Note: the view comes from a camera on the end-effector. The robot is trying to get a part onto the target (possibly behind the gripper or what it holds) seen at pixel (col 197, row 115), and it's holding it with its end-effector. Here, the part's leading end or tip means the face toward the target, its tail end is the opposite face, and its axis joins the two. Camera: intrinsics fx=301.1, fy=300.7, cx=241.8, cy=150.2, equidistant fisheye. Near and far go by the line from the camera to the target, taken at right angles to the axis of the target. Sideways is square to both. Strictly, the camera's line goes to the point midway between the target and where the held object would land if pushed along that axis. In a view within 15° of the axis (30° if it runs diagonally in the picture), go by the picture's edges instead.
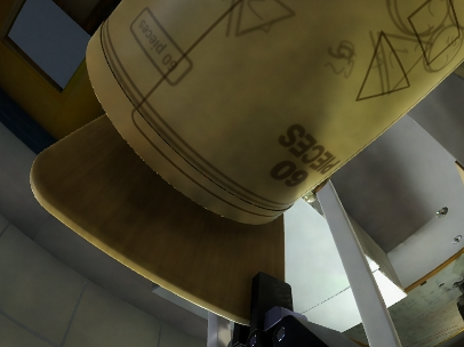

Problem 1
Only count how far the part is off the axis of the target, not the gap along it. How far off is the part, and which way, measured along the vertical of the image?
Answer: 24 mm toward the bottom
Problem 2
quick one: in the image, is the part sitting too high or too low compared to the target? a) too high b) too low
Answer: b
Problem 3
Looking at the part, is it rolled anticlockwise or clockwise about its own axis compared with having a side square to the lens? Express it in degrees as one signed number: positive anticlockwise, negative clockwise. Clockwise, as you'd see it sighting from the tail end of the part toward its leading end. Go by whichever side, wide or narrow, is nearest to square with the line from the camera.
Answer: -2
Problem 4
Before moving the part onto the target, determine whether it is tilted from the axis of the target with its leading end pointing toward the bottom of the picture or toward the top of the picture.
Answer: Up
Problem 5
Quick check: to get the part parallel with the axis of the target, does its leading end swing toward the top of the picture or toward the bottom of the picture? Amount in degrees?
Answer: Down, 13°
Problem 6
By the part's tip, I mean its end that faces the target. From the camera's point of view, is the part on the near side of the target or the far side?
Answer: The far side.
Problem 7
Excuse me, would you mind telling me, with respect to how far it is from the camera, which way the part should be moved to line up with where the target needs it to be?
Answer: Nearer the camera
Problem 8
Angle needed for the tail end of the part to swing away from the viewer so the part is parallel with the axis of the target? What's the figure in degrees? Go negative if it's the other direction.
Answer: -1
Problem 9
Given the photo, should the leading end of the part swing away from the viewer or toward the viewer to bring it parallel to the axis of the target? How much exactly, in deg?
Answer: Away, 1°
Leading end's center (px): (203, 154)
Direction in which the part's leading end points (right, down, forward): [0.54, -0.76, -0.37]
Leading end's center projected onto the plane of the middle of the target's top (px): (223, 136)
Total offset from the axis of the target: 26 mm
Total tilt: 13°
